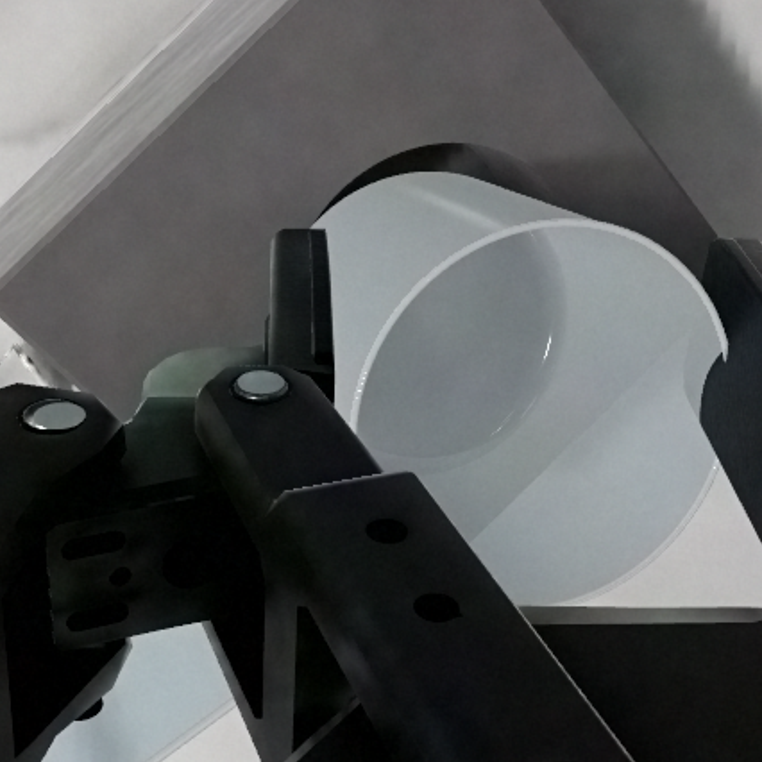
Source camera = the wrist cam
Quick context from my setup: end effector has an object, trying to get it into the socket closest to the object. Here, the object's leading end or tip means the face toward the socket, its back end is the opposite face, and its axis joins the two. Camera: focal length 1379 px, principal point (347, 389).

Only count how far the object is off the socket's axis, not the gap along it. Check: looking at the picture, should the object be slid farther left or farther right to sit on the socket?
Farther right
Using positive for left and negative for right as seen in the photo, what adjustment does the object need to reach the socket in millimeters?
-4.7 mm
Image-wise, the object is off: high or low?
Low
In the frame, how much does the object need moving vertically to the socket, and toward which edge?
2.1 mm, toward the top edge
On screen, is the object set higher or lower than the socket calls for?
lower
